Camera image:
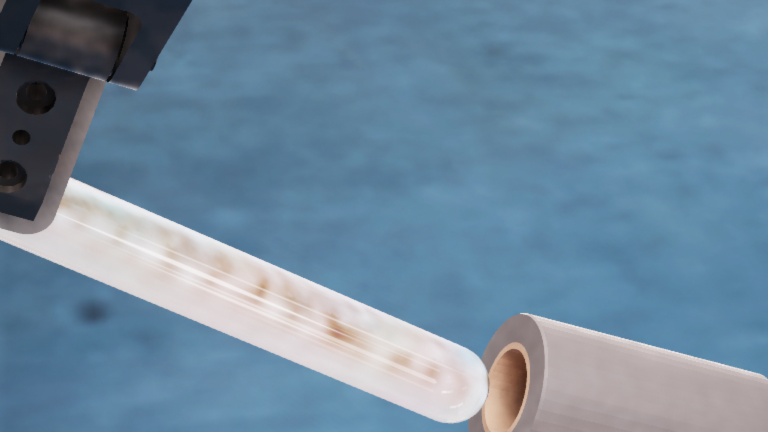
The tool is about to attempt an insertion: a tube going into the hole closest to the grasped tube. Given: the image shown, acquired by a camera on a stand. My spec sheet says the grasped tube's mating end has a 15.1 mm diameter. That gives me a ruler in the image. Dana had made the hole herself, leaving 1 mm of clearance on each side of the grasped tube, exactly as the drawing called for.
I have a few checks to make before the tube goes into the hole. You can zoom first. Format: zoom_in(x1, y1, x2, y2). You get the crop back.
zoom_in(230, 42, 620, 432)
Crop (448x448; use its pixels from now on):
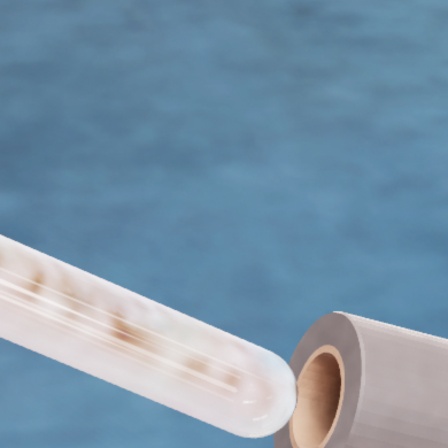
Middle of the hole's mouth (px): [316, 401]
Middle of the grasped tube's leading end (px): [290, 408]
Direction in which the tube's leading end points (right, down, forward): [0.85, 0.38, 0.35]
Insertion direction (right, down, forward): [0.90, 0.24, 0.36]
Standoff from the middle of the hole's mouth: 4.5 mm
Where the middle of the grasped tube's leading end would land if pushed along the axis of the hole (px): [314, 414]

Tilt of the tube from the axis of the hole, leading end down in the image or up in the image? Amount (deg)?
Down, 8°

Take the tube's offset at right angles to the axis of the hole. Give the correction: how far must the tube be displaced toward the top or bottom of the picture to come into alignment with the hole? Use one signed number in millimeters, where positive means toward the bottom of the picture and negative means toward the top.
-2.2 mm
